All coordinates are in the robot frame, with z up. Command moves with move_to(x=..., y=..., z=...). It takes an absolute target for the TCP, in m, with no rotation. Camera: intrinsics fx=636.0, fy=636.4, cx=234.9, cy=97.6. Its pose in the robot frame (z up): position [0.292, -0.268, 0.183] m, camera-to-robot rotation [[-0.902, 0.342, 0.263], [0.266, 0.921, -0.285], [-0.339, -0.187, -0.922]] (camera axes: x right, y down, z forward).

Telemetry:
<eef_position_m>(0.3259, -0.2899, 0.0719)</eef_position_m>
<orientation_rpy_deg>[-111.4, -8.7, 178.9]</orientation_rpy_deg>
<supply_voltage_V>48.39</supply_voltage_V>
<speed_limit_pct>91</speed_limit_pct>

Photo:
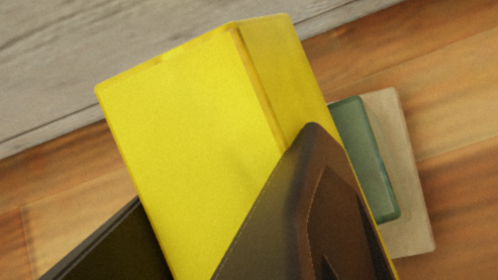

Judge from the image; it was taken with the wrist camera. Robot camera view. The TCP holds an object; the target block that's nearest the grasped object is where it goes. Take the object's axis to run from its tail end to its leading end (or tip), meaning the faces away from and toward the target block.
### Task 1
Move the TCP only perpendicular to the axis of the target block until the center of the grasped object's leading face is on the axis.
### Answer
move_to(x=0.3219, y=-0.2897, z=0.0719)
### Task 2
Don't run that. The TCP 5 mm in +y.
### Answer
move_to(x=0.3259, y=-0.2849, z=0.0719)
